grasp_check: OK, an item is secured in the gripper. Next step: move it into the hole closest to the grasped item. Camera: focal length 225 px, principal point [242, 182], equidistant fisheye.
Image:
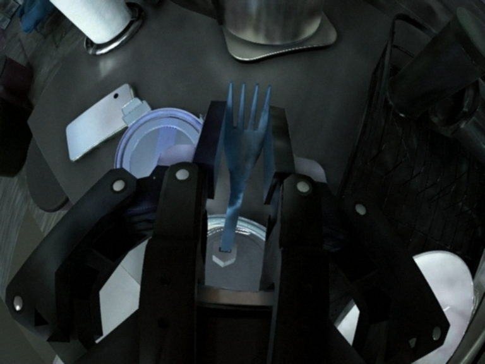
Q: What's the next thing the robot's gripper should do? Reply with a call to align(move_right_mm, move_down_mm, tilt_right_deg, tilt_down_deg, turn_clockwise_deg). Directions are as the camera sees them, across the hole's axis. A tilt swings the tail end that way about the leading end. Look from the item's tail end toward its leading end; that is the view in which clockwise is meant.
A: align(0.2, -3.8, 0, 10, 3)
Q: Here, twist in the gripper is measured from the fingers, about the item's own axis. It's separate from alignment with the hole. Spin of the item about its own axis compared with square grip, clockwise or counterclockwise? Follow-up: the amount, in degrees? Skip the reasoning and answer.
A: counterclockwise, 2°
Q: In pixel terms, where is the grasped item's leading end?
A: [225, 250]
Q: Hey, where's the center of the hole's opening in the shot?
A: [225, 249]
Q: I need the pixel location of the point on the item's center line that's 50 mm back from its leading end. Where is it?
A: [229, 226]
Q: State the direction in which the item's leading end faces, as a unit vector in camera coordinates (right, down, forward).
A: [-0.12, 0.63, 0.77]
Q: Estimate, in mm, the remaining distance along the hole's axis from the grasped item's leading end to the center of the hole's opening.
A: Unclear when looking along the axis: about 11 to 35 mm. A side view would settle it.
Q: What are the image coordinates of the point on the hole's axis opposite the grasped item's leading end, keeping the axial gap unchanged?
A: [225, 246]
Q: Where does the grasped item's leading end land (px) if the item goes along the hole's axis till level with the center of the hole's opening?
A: [224, 253]
